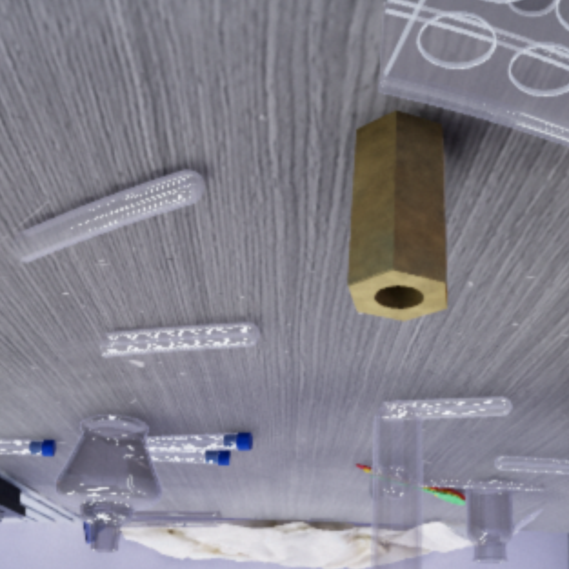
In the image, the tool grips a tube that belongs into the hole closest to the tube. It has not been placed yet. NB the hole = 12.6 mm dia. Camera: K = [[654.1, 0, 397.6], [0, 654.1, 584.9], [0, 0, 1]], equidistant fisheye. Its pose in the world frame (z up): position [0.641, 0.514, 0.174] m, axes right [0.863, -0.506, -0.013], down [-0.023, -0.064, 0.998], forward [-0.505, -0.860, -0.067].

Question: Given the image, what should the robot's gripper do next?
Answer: Swing the tube's back end 3 deg away from the camera, pivoting on its leading end. Then guide it straight in.
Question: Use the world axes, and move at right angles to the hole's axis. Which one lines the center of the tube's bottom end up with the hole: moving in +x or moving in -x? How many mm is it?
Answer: 0.1 mm +x
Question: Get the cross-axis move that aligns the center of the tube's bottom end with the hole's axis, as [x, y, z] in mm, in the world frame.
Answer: [0.1, 0.5, 0.0]
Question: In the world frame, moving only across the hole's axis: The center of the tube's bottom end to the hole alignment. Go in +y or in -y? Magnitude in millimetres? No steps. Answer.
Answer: 0.5 mm +y
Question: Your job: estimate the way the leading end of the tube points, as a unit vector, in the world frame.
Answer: [-0.03, -0.04, -1.00]
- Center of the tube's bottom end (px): x=398, y=401
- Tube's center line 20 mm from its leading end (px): x=397, y=480
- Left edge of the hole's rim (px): x=374, y=297
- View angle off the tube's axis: 67 deg
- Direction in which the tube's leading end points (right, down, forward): [0.01, -0.99, 0.11]
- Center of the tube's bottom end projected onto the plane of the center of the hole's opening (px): x=399, y=298
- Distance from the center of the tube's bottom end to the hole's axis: 0.5 mm
